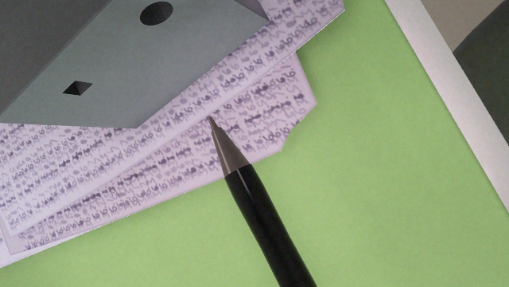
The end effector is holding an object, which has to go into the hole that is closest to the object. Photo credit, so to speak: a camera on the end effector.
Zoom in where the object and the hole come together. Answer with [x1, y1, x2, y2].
[90, 0, 370, 280]
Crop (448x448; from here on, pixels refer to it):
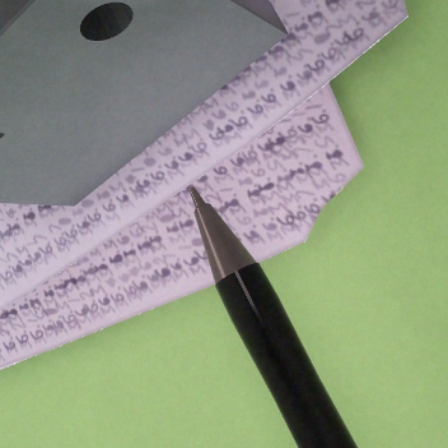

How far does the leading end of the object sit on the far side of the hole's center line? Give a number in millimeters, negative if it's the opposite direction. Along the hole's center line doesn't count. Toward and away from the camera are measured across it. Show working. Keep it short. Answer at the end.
Leading end at (190, 186), hole at (106, 22)
Gap along the axis ≈ 32.0 mm
Pushed straight in, it lands at (111, 28)
Its miss has a component of 7.6 px to the far side
Scale that way ≈ 3.55 px/mm
Offset = 7.6 / 3.55 = 2.1 mm
So: 2.1

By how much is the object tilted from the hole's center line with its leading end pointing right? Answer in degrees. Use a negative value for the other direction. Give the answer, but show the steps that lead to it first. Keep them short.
Leading end at (190, 186)
30 mm back along its center line: (279, 356)
If it were straight, that would be at (276, 357)
The difference has a component of 3.8 px right
At about 6.67 px/mm, that's 3.8 / 6.67 = 0.6 mm
Its rear end leans asin(0.6 / 30) = 1° that way, so its leading end points left
So: -1

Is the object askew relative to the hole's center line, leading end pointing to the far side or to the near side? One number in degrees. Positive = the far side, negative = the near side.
-2

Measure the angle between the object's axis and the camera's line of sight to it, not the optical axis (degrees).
73°

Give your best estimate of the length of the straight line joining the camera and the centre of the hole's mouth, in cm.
12.0 cm

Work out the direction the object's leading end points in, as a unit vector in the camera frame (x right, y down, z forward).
[-0.47, -0.86, 0.19]
